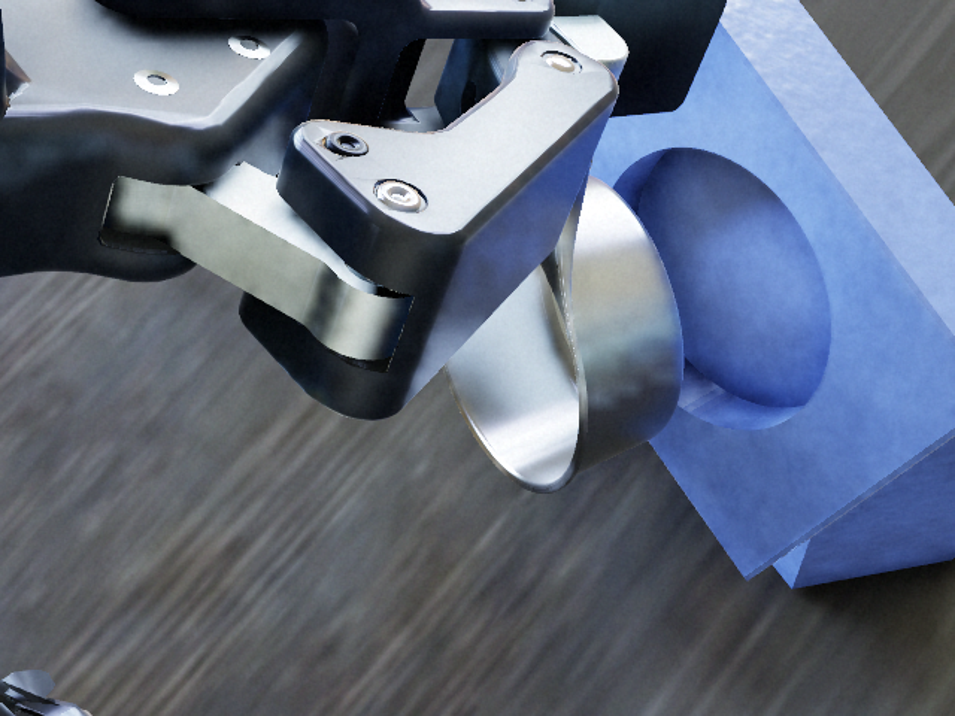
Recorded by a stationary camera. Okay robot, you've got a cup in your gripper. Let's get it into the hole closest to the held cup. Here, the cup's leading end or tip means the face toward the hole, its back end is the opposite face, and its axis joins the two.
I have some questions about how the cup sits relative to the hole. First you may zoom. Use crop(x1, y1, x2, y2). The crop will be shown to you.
crop(365, 40, 955, 630)
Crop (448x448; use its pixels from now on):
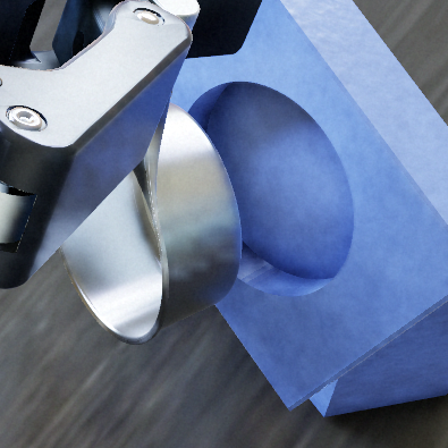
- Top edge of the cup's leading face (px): (149, 102)
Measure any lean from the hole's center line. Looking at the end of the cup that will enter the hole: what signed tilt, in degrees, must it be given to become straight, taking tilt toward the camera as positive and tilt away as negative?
-13°
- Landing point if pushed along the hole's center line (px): (209, 188)
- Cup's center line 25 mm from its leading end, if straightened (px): (115, 236)
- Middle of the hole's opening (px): (260, 191)
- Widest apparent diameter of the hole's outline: 227 px
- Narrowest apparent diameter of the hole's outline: 160 px
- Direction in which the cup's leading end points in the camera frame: [0.87, -0.28, 0.40]
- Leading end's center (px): (185, 201)
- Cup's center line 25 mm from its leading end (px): (98, 229)
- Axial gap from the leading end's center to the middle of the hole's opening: 9.3 mm
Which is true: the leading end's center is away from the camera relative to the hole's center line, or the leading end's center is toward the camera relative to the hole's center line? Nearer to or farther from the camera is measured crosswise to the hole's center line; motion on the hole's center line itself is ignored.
Away
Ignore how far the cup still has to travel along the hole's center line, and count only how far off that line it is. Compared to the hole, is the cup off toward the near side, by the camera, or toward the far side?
Toward the far side, 15.9 mm.
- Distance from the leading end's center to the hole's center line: 17.0 mm
